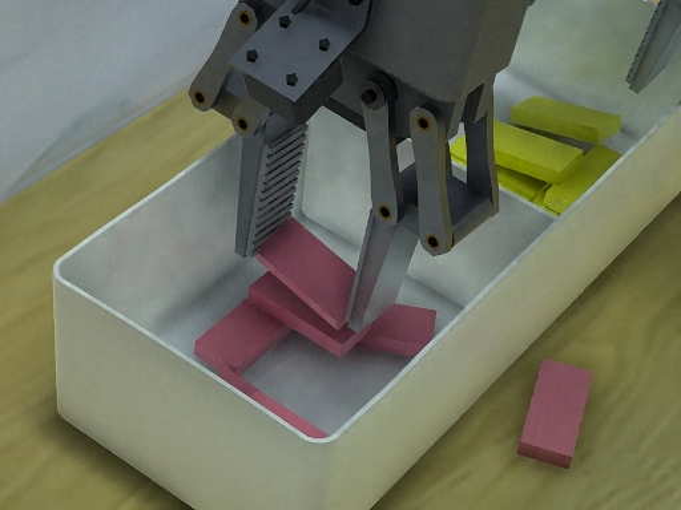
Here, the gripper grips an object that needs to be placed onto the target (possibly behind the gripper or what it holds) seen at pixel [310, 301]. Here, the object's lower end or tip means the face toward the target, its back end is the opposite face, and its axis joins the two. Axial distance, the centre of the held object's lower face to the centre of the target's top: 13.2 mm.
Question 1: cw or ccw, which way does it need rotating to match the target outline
ccw

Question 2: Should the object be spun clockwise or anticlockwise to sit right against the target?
anticlockwise

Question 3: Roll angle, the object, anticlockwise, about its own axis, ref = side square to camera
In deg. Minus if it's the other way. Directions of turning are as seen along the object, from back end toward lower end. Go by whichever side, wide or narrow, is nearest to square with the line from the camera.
+34.7

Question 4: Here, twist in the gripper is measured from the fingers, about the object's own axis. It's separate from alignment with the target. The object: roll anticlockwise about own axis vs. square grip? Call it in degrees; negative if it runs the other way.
-7.7

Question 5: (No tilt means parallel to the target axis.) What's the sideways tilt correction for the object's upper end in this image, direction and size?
Right, 9.3°

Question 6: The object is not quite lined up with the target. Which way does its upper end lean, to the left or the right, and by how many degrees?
To the left, 9.3°

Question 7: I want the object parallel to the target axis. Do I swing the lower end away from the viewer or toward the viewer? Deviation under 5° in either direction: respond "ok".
toward
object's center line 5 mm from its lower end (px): (313, 270)
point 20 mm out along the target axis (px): (316, 264)
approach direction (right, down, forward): [-0.11, 0.72, 0.68]
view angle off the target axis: 45.2°
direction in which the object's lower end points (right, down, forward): [0.08, 0.52, 0.85]
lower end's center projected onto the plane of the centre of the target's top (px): (311, 302)
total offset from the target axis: 0.4 mm
